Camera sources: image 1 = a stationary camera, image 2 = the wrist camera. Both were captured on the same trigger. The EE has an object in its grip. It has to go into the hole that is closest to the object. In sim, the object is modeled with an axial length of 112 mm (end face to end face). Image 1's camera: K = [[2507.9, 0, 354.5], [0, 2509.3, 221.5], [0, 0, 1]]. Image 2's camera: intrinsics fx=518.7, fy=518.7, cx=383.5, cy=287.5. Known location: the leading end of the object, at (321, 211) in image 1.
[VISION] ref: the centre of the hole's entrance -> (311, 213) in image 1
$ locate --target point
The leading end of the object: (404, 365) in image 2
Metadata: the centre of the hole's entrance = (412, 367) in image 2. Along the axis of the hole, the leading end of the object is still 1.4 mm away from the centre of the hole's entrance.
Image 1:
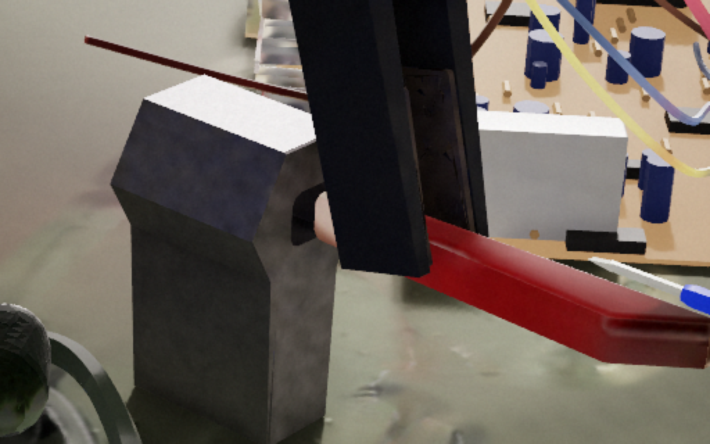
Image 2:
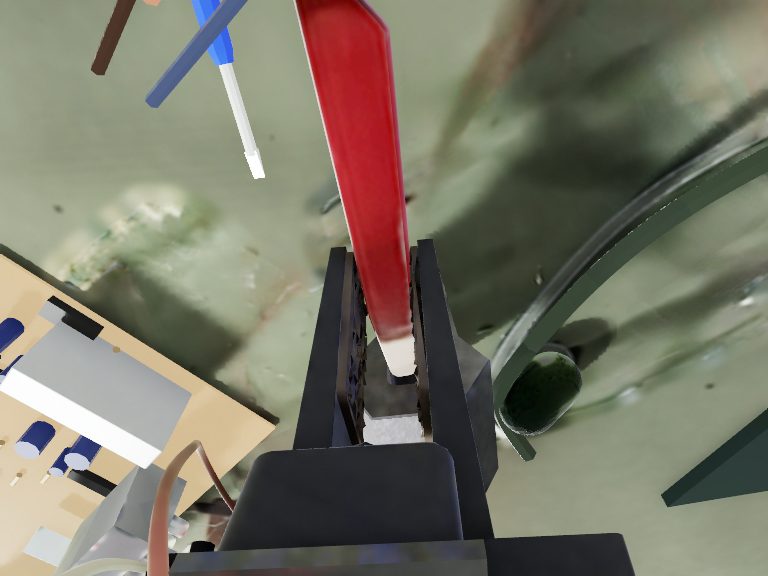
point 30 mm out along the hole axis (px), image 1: (405, 251)
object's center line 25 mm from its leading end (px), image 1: (399, 240)
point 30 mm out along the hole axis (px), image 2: (398, 283)
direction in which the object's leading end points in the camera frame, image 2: [0.17, 0.85, 0.50]
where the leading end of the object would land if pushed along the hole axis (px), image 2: (405, 369)
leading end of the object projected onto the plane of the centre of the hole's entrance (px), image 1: (317, 209)
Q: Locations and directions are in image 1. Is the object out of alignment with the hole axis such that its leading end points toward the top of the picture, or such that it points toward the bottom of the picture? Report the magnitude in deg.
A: down, 1°
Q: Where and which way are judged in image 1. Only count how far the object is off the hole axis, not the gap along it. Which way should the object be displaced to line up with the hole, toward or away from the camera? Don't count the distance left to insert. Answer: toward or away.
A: toward
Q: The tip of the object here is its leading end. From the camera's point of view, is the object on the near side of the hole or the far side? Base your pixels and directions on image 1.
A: The far side.
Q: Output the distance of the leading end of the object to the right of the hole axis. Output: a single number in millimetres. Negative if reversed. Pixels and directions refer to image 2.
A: -2.3
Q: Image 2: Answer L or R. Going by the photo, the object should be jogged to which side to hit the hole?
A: R
